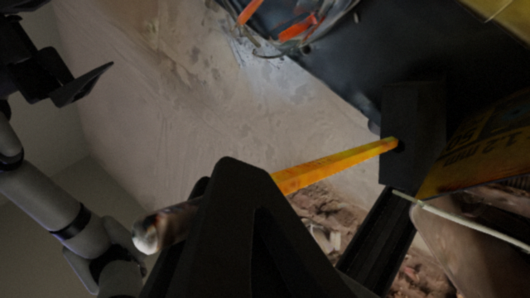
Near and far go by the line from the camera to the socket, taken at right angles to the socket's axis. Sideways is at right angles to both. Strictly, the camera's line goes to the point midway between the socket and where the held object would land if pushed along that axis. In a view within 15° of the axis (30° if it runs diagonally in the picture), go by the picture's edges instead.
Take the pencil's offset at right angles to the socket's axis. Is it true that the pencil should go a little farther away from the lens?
Yes

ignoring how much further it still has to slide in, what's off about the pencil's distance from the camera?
it's too close

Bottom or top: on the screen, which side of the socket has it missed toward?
top

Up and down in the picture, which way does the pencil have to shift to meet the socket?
Down

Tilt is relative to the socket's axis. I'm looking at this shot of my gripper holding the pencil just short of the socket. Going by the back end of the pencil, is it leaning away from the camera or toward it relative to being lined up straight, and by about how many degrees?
Toward the camera, 12°

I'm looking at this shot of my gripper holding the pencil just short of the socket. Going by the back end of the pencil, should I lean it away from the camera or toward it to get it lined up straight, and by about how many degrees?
Away from the camera, 12°
